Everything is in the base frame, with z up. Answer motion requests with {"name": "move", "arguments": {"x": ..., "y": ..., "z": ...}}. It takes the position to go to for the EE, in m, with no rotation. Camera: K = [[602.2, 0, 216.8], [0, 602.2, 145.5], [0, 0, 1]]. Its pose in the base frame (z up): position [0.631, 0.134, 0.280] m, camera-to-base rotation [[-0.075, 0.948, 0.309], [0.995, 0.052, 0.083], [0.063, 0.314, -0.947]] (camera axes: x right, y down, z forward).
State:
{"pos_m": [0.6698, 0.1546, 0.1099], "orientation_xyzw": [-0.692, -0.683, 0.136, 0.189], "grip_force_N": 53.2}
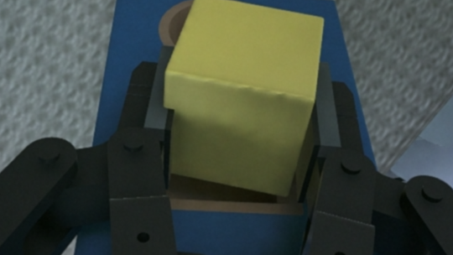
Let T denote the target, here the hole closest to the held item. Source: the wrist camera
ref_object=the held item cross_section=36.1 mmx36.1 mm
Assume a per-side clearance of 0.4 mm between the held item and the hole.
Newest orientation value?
[-0.692, -0.683, 0.136, 0.189]
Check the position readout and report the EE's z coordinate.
0.1099
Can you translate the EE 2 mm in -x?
{"name": "move", "arguments": {"x": 0.6678, "y": 0.1546, "z": 0.1099}}
